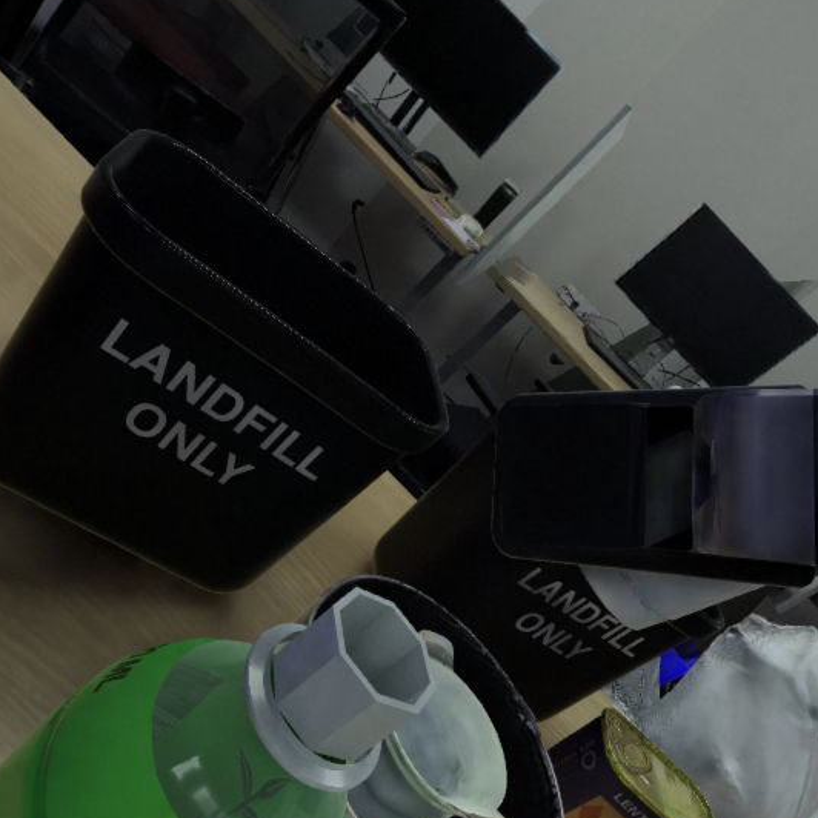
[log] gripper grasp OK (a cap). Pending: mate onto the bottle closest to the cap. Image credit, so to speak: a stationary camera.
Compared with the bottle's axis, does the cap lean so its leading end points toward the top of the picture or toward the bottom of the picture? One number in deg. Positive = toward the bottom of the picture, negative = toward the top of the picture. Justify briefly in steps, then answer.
Leading end at x=594, y=533
10 mm back along its center line: x=657, y=507
If it were straight, that would be at x=648, y=493
The difference has a component of 16.4 px toward the bottom of the picture
At about 7.25 px/mm, that's 16.4 / 7.25 = 2.3 mm
Its back end leans asin(2.3 / 10) = 13° that way, so its leading end points toward the top of the picture
So: -13

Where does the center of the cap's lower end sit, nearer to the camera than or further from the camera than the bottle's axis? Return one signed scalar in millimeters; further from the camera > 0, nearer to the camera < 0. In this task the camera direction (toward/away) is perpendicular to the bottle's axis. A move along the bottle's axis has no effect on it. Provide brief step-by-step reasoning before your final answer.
Leading end at x=594, y=533, bottle at x=385, y=647
Gap along the axis ≈ 41.9 mm
Pushed straight on, it lands at x=406, y=674
Its miss has a component of 1.5 px further from the camera
Scale that way ≈ 3.22 px/mm
Offset = 1.5 / 3.22 = 0.5 mm
So: 0.5

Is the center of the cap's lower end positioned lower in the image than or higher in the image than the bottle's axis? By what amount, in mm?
5.9 mm lower
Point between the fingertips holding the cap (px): x=542, y=486
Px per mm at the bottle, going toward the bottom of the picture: 5.9
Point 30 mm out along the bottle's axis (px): x=511, y=548
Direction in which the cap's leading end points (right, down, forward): [-0.77, 0.45, 0.45]
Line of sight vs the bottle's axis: 56 deg
